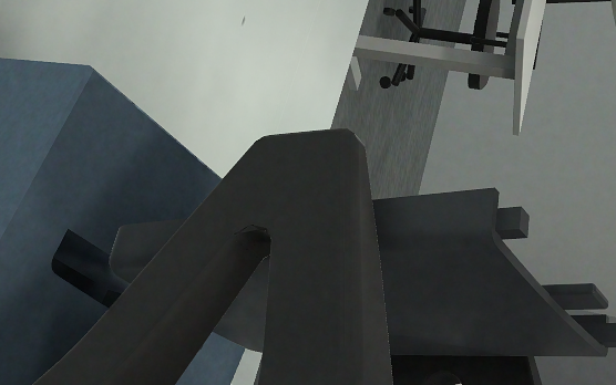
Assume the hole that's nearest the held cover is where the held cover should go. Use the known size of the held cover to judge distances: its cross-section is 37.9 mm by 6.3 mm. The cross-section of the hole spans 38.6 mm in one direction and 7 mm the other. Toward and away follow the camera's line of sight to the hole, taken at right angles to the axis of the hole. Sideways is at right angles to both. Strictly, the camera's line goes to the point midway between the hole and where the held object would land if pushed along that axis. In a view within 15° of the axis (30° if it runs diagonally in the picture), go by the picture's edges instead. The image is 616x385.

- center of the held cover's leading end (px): [186, 298]
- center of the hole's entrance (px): [138, 299]
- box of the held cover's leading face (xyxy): [102, 235, 257, 349]
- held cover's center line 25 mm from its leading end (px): [323, 293]
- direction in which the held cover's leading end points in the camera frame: [-0.83, 0.14, 0.54]
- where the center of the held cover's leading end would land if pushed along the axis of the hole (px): [133, 283]
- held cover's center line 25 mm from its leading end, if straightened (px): [320, 337]
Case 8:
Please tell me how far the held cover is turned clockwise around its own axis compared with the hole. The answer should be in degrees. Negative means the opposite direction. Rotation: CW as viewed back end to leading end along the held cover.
0
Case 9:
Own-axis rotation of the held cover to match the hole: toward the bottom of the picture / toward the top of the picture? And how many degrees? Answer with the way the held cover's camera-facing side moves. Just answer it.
0°
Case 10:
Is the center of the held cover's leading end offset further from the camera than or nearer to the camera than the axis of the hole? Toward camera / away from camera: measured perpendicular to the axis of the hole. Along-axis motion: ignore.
nearer
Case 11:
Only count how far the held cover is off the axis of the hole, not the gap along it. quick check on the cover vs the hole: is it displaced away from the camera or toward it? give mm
toward the camera, 2 mm
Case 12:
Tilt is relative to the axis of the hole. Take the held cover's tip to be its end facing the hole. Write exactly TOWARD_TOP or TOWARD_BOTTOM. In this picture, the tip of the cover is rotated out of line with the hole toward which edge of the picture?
TOWARD_BOTTOM
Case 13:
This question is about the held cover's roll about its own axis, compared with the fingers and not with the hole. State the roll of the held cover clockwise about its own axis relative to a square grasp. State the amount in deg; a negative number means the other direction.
-2
